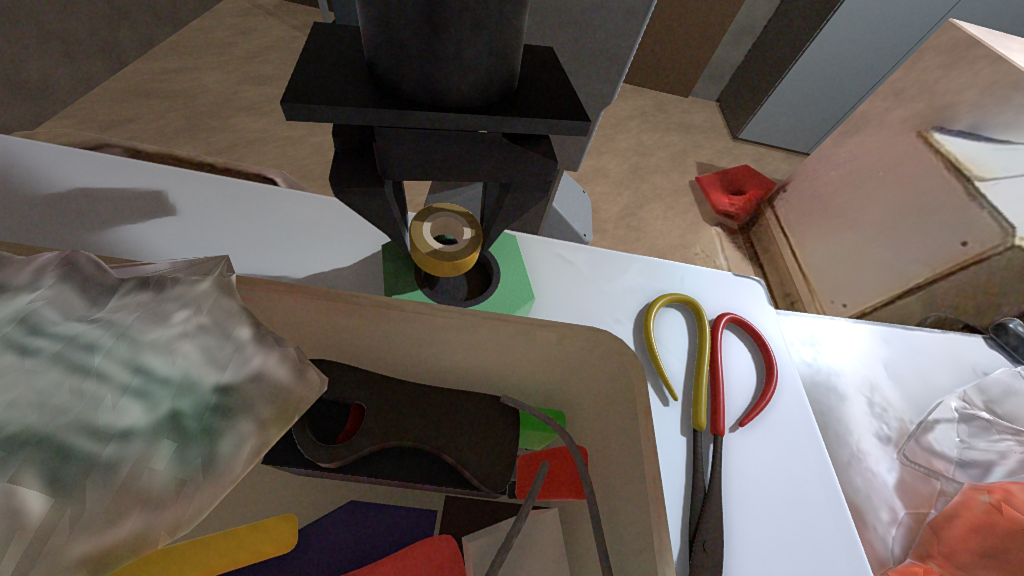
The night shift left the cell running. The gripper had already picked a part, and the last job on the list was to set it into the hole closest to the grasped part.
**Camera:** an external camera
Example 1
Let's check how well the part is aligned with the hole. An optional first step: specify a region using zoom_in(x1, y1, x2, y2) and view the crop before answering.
zoom_in(360, 140, 540, 320)
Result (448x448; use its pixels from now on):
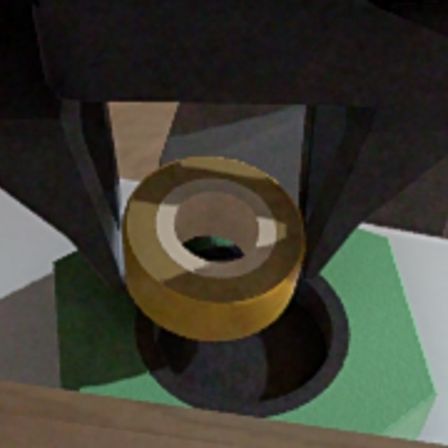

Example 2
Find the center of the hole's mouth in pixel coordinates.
(244, 326)

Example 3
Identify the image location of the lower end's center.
(210, 268)

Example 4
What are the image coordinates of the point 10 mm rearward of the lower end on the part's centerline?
(214, 246)

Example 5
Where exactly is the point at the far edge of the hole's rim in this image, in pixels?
(247, 257)

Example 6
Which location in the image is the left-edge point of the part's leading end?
(122, 259)

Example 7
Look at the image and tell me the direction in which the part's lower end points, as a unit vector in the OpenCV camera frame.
[-0.25, 0.43, 0.87]

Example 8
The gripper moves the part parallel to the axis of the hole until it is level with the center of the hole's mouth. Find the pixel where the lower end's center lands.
(210, 282)

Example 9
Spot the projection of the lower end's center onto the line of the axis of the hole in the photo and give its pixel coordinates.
(245, 313)

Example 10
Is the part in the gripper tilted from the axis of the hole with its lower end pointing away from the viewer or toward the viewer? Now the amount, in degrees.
7° away

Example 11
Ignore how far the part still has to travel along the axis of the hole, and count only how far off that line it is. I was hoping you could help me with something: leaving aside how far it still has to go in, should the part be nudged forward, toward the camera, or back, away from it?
forward

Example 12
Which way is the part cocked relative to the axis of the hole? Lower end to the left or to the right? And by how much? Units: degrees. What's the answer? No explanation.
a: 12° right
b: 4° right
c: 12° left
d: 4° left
d

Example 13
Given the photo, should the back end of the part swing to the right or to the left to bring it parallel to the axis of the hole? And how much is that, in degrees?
4° left

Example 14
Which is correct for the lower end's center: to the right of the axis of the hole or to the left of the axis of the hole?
left

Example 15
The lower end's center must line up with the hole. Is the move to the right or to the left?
right
